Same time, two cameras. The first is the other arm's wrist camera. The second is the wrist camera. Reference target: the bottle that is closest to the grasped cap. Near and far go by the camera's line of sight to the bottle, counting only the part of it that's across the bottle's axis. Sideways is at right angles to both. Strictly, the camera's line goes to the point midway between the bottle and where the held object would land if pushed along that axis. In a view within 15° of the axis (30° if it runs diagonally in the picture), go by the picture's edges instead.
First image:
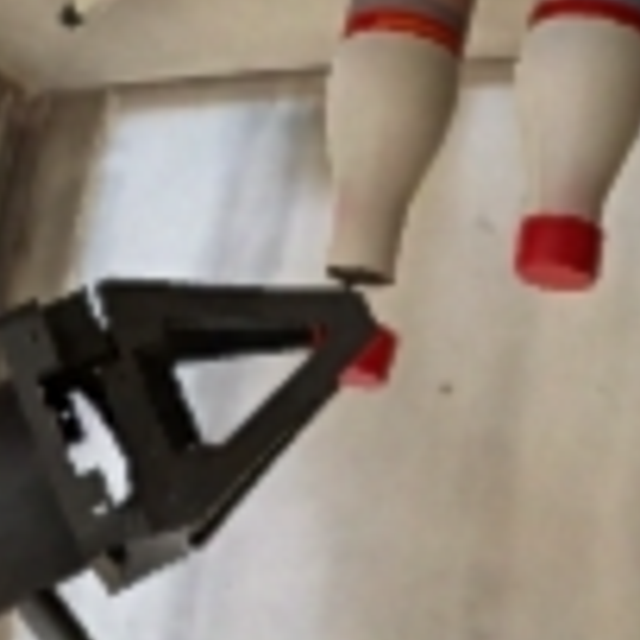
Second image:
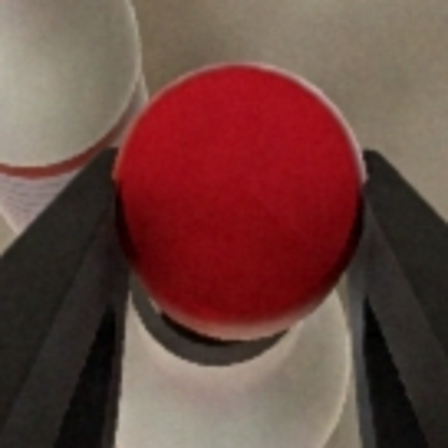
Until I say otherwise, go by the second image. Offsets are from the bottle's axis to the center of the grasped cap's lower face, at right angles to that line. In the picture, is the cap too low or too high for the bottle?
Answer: It's too high in the picture.
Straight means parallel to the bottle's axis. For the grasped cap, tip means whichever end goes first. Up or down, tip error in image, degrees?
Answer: Up 7°
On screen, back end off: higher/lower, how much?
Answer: Lower, 7°
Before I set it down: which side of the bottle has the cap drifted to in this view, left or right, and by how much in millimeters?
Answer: Right, 2 millimeters
